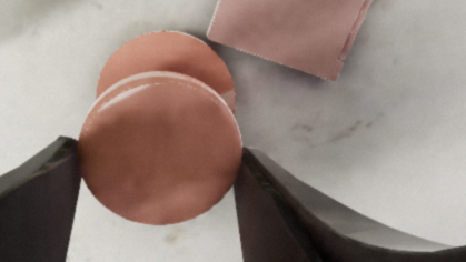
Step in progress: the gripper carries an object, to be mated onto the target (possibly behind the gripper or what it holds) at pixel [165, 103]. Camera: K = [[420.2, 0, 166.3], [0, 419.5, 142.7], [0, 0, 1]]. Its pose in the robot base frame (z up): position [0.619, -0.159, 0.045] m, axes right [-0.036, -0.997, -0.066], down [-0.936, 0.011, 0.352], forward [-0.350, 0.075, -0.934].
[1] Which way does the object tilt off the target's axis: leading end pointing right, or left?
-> Left

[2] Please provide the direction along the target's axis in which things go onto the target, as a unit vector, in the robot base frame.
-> [0.00, 0.00, -1.00]

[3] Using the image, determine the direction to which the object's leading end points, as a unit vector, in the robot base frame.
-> [0.06, 0.10, -0.99]

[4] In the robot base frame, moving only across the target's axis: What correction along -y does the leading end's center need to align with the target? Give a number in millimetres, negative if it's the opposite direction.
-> 0.5

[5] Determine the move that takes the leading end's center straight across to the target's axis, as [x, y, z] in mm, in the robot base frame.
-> [10.1, -0.5, 0.0]

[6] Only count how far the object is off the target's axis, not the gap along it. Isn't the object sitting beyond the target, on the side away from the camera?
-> Yes

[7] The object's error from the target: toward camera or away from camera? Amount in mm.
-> Away from camera, 9.8 mm.

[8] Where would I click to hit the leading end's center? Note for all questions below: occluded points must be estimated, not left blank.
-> (159, 148)

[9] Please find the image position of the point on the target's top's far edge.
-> (149, 165)

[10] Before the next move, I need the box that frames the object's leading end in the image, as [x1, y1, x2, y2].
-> [80, 71, 238, 214]

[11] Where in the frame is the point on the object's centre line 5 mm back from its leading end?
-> (160, 154)

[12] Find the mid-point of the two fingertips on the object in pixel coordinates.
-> (160, 138)

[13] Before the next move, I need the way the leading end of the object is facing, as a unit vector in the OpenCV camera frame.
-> [-0.04, -0.41, 0.91]

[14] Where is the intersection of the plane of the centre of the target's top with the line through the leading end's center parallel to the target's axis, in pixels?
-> (164, 126)
